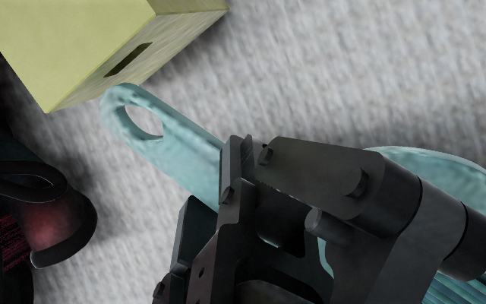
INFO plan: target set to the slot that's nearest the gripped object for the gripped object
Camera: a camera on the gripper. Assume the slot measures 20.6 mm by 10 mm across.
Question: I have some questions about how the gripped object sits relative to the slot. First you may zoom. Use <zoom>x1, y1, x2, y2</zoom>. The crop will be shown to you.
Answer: <zoom>0, 0, 290, 290</zoom>
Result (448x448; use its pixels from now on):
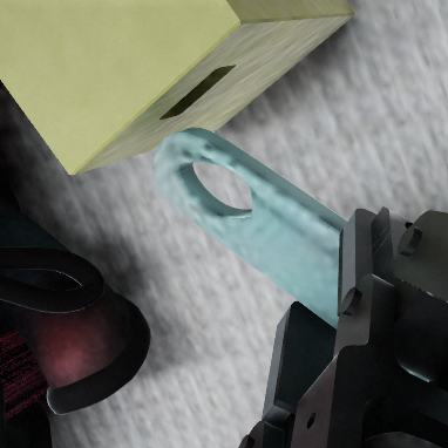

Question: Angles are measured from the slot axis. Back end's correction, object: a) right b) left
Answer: b

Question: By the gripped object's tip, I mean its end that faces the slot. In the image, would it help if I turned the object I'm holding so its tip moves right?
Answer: Yes

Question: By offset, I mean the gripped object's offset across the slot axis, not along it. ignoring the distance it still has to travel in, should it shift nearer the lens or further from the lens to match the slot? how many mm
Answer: nearer the lens, 4.9 mm

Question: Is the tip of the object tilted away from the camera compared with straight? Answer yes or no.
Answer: yes

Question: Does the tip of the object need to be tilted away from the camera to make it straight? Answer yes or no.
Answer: no

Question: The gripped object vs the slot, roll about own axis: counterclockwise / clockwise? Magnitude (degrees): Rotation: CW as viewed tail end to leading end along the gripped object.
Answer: Clockwise, 1.7°
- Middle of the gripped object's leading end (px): [163, 145]
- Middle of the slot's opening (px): [197, 92]
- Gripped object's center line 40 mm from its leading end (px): [301, 244]
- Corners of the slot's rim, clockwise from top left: [156, 120], [216, 67], [238, 64], [179, 115]
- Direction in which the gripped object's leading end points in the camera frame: [-0.81, -0.58, 0.02]
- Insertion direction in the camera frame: [-0.58, -0.82, -0.04]
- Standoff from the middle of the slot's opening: 4.8 mm
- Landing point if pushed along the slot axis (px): [151, 128]
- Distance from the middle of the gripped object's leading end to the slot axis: 14.4 mm
